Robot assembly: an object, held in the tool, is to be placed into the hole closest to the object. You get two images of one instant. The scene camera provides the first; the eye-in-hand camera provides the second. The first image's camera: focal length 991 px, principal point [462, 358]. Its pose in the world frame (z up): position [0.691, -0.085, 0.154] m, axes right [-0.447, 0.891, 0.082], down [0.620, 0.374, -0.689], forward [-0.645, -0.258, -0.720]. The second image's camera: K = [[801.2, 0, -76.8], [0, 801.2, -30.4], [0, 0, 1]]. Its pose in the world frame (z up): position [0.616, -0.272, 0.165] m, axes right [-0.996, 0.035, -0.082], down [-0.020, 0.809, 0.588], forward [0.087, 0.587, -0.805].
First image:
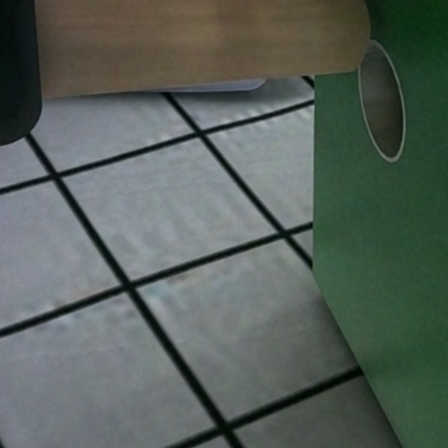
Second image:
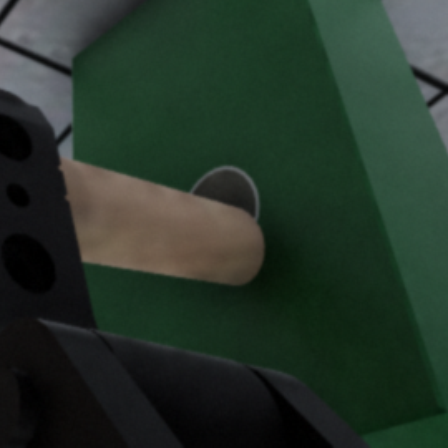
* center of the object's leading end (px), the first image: [353, 27]
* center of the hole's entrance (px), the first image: [381, 102]
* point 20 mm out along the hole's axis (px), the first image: [254, 127]
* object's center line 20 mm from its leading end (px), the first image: [226, 31]
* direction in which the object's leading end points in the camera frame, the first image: [0.80, -0.21, 0.56]
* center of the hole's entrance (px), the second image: [217, 213]
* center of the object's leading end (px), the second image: [239, 246]
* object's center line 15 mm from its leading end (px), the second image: [170, 230]
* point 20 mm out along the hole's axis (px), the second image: [135, 166]
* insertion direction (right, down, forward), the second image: [0.82, 0.50, 0.28]
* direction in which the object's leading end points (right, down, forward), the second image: [0.88, 0.30, 0.37]
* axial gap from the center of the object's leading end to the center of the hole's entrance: 2.8 mm
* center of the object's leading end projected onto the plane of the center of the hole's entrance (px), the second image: [251, 253]
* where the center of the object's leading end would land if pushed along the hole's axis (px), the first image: [370, 25]

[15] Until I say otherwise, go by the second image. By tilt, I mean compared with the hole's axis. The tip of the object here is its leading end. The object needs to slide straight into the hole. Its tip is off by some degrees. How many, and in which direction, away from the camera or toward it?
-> 5 degrees, away from the camera.

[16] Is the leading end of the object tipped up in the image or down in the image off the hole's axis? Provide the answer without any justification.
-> up

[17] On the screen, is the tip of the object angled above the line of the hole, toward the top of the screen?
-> Yes

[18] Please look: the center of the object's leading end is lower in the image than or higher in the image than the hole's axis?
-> lower

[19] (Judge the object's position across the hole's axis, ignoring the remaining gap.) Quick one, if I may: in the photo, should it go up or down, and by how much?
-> Up, 3.1 mm

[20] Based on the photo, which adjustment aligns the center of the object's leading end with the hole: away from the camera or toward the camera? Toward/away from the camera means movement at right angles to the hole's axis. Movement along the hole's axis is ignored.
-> away

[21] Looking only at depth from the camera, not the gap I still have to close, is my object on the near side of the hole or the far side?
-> It's on the near side.

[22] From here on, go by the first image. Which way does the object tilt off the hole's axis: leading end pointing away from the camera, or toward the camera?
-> away

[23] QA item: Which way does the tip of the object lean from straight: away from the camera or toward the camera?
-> The tip leans 12° away from the camera.
